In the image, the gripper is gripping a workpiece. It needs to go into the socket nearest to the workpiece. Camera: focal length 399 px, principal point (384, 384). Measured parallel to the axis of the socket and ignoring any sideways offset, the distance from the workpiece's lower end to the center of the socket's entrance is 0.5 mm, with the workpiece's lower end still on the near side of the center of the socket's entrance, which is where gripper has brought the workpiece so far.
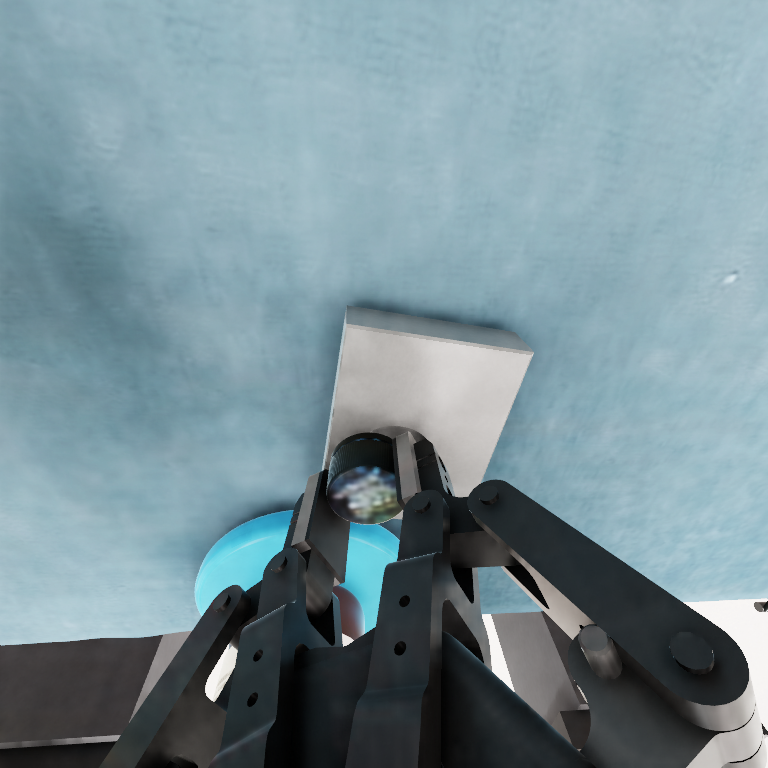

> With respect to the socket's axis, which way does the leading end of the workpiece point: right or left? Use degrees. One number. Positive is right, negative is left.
1
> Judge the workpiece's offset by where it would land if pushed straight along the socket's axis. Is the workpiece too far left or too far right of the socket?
left
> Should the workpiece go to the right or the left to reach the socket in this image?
The right
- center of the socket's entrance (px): (392, 459)
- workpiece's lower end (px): (368, 462)
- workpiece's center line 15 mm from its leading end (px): (369, 489)
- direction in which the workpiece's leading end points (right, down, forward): [-0.06, -0.49, 0.87]
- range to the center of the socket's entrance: 16.3 cm
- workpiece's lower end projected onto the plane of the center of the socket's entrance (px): (368, 461)
